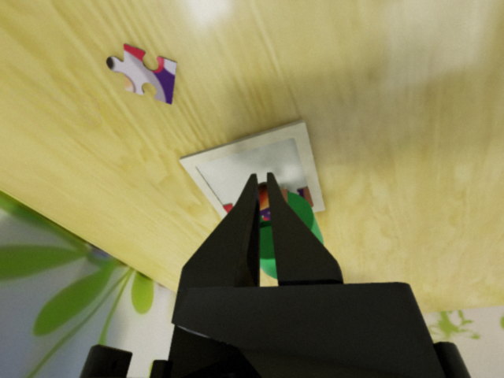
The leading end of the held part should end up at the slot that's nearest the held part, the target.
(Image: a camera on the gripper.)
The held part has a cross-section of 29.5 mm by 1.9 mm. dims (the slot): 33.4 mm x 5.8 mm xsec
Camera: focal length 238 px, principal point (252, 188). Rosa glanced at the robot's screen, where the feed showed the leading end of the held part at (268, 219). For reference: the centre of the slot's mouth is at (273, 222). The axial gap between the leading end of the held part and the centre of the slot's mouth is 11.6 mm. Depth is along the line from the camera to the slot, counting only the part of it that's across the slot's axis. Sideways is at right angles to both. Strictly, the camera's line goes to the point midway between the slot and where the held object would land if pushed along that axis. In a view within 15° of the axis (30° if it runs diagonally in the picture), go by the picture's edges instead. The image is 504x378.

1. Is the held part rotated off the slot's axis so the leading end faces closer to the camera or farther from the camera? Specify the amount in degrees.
farther, 16°
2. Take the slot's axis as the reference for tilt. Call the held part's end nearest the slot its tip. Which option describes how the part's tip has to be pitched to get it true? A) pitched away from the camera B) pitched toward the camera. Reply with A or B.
B
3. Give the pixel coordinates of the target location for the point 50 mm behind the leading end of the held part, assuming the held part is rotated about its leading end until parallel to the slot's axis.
(241, 176)
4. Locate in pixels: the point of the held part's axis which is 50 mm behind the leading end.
(263, 183)
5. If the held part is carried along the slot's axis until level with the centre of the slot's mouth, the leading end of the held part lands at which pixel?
(273, 227)
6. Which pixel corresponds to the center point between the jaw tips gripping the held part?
(262, 179)
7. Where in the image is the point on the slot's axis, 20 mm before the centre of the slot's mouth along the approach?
(264, 208)
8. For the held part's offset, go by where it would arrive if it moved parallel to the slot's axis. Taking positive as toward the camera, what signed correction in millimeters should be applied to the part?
-4.6 mm
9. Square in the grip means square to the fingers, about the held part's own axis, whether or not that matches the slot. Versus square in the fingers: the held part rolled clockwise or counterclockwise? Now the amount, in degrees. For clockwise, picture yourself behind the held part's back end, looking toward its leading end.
counterclockwise, 9°
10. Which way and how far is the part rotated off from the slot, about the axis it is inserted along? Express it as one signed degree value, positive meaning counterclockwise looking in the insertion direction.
+8°
